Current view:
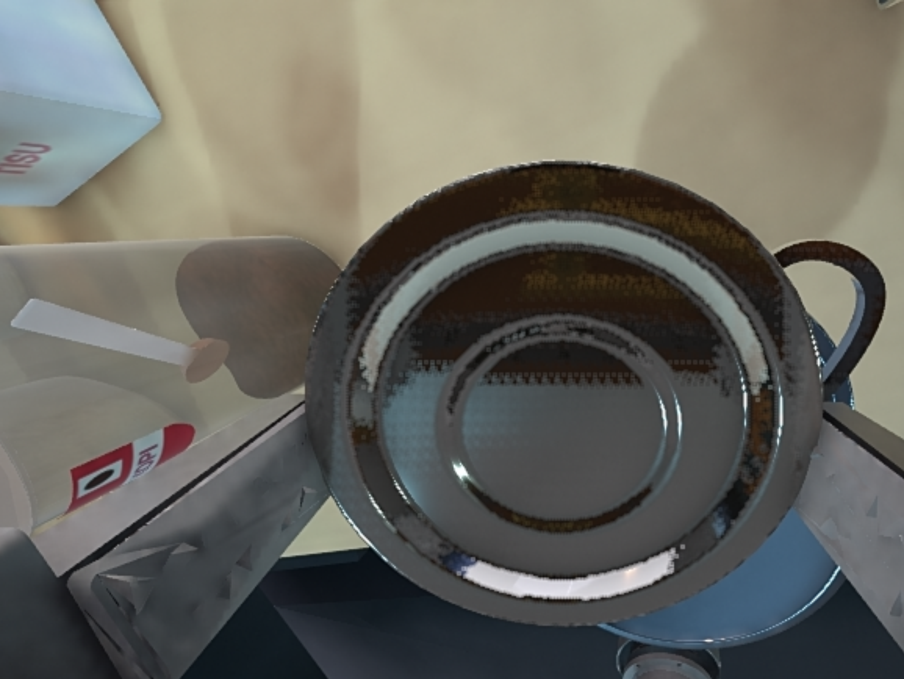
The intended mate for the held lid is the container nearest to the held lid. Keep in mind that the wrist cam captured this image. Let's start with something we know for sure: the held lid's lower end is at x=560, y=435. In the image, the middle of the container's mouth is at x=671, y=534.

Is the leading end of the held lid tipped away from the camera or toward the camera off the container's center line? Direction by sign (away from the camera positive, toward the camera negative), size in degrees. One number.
0
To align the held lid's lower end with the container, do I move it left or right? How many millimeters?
right, 22.8 mm
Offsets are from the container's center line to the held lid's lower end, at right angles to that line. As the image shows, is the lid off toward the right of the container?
No
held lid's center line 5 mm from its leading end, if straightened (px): x=552, y=449
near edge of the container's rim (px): x=706, y=390
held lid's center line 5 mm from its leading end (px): x=559, y=450
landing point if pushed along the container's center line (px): x=576, y=402
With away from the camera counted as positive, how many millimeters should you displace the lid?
26.8 mm
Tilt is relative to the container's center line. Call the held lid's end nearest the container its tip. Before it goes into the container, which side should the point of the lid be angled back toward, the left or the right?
It should be angled back toward the right.
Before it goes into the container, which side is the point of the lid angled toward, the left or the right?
It's angled toward the left.
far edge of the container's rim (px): x=645, y=636
